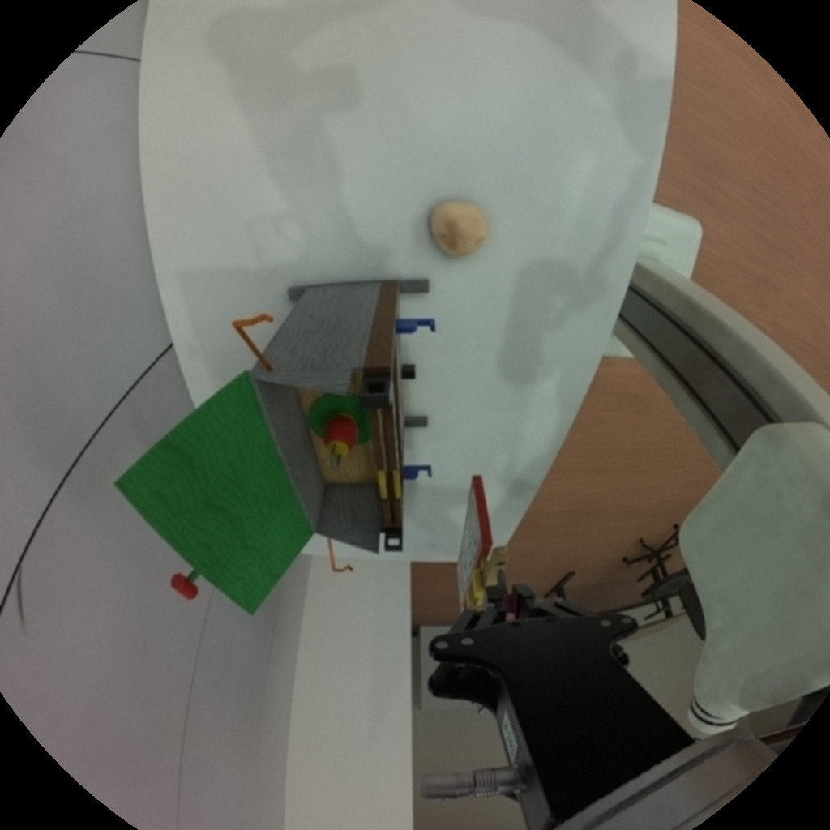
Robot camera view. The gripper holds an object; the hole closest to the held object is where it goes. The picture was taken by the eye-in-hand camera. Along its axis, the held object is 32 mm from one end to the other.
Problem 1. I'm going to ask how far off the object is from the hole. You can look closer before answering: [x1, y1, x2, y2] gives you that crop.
[450, 530, 550, 630]
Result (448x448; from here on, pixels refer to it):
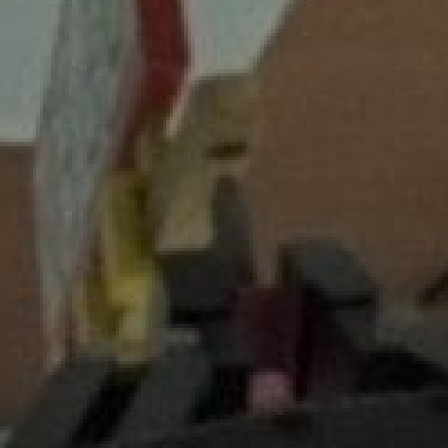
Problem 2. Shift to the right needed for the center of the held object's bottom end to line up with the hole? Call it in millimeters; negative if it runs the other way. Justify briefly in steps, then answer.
Leading end at [224, 174], hole at [224, 151]
Gap along the axis ≈ 4.5 mm
Pushed straight in, it lands at [220, 145]
Its miss has a component of 3.2 px to the left
Scale that way ≈ 7.18 px/mm
Offset = 3.2 / 7.18 = 0.4 mm
Answer: +0.4
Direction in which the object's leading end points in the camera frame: [0.02, -0.65, 0.76]
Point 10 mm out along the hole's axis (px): [234, 216]
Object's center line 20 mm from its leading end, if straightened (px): [244, 309]
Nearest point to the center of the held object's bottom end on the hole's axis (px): [228, 180]
